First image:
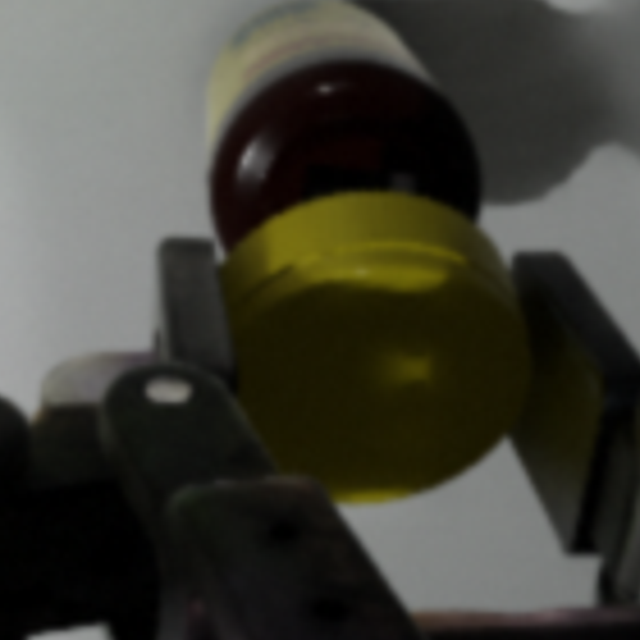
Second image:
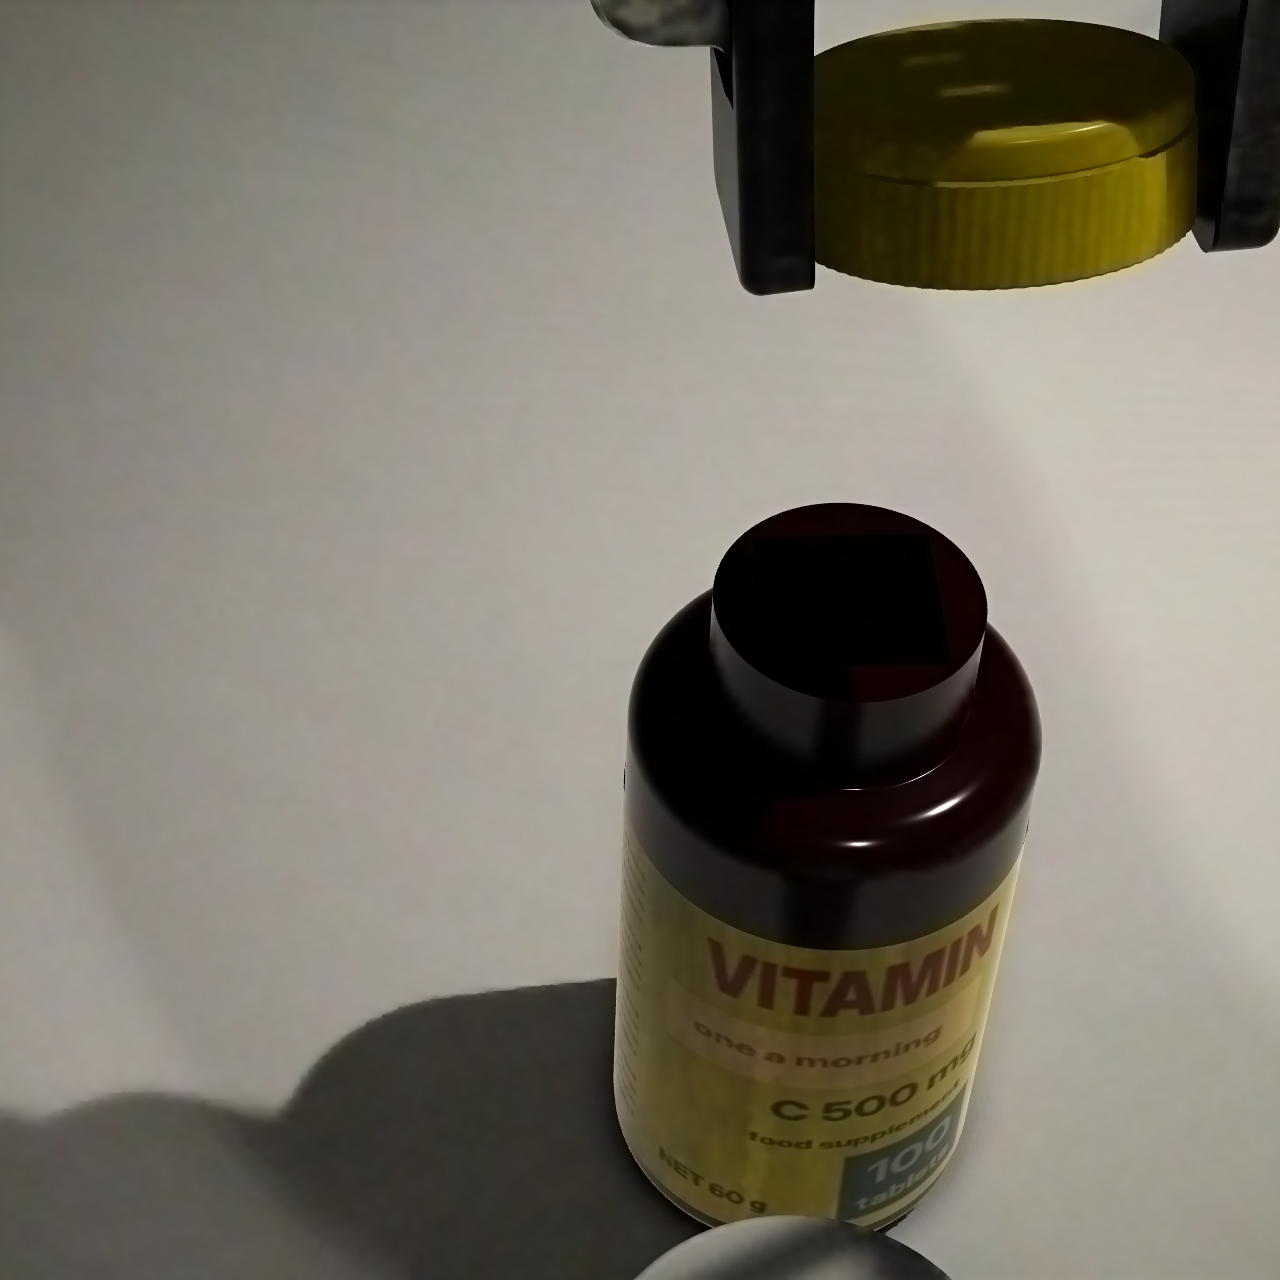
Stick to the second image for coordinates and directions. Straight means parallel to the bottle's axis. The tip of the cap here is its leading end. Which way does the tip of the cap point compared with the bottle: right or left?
Right

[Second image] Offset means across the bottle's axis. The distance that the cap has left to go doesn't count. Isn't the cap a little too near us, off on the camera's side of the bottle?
Yes

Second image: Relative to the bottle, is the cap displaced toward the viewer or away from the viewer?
Toward the viewer

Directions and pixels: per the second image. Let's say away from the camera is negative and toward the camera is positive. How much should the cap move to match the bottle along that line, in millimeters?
-4.4 mm

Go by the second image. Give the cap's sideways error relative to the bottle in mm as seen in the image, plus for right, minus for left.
+8.9 mm

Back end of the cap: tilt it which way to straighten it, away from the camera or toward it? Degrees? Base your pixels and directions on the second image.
Toward the camera, 18°
